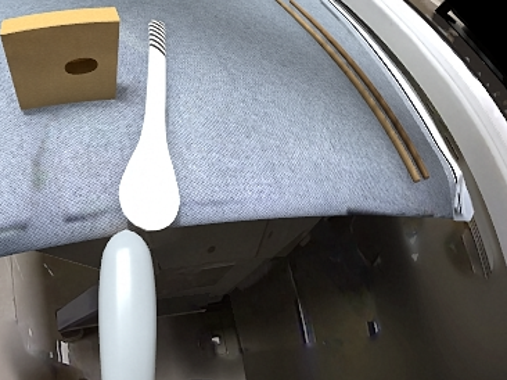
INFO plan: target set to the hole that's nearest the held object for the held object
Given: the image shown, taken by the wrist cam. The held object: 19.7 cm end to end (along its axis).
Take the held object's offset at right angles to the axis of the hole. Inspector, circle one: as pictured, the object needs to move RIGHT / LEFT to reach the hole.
Left
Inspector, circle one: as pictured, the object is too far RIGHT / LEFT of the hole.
Right
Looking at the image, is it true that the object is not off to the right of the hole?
No
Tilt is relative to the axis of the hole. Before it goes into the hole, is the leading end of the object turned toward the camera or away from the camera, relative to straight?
toward
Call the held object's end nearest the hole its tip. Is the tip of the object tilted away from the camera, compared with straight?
No
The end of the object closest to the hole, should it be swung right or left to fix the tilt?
It should be swung left.
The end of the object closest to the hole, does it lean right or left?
It leans right.
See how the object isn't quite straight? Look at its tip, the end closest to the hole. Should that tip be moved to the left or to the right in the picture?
Left
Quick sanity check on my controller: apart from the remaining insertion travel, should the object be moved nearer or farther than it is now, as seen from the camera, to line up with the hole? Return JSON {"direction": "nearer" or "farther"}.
{"direction": "farther"}
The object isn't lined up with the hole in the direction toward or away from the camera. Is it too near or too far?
Too near
